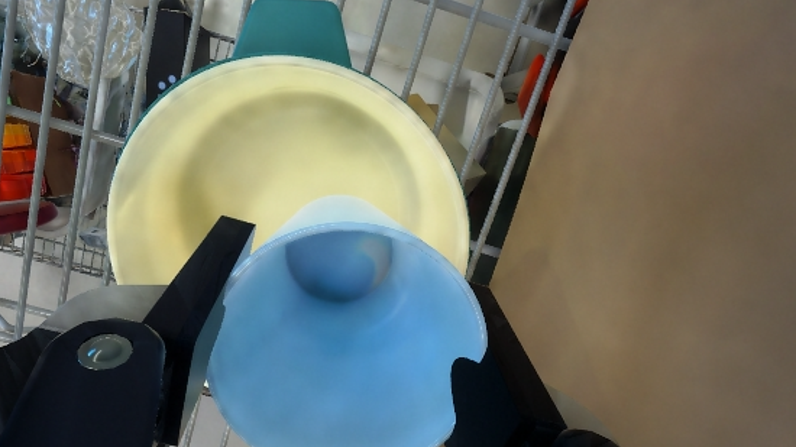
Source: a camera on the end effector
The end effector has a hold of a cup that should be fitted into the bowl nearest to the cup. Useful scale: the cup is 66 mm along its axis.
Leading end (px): (339, 250)
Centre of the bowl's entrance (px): (288, 249)
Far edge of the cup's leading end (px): (329, 302)
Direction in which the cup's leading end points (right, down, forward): [-0.01, -0.22, 0.97]
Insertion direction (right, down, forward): [-0.01, -0.22, 0.98]
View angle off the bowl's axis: 17.8°
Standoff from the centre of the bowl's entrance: 2 mm
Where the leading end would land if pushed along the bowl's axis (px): (339, 248)
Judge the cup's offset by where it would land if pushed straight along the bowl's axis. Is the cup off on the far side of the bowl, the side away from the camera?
No
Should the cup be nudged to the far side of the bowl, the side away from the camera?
Yes
